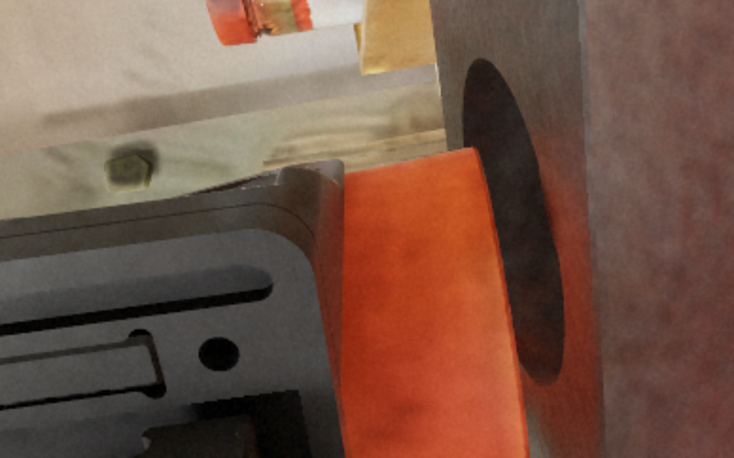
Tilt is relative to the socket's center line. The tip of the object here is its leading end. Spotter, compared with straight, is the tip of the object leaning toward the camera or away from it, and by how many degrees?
Toward the camera, 8°

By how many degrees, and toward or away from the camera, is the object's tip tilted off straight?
8 degrees, toward the camera.

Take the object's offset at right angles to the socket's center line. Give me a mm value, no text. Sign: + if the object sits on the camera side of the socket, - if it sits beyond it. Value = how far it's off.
4.6

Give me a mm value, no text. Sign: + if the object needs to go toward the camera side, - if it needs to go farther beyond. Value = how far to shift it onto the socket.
-4.6

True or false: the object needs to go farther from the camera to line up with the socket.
True

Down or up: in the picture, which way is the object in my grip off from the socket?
down

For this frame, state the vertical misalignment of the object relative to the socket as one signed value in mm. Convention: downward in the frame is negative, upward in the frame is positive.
-20.5 mm

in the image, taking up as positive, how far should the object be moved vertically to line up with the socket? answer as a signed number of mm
+20.5 mm

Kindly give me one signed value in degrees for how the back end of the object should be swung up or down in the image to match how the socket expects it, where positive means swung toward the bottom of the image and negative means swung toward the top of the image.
+4°
